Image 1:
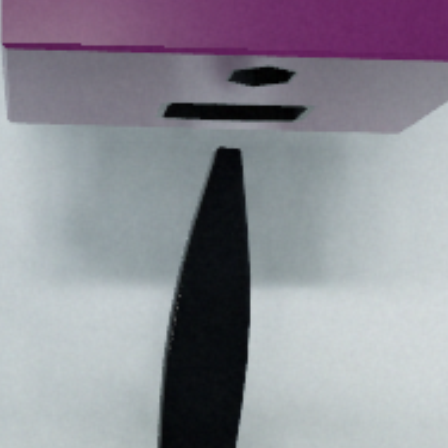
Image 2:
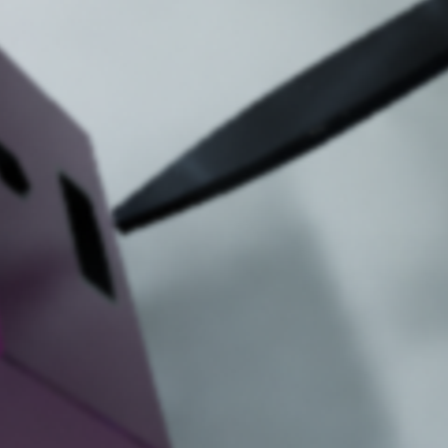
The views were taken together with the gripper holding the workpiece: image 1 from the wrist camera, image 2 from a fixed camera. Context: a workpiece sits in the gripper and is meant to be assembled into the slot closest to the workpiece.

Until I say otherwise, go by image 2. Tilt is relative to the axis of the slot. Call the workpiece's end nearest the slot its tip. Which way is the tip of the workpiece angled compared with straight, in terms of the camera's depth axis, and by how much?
Away from the camera, 2°

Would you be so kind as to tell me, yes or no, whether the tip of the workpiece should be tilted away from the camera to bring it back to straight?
No

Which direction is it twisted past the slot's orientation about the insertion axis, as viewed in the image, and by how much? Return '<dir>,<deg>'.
clockwise,13

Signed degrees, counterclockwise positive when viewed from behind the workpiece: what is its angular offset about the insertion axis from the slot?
-13

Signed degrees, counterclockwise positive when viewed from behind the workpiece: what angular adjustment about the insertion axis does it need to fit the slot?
+13
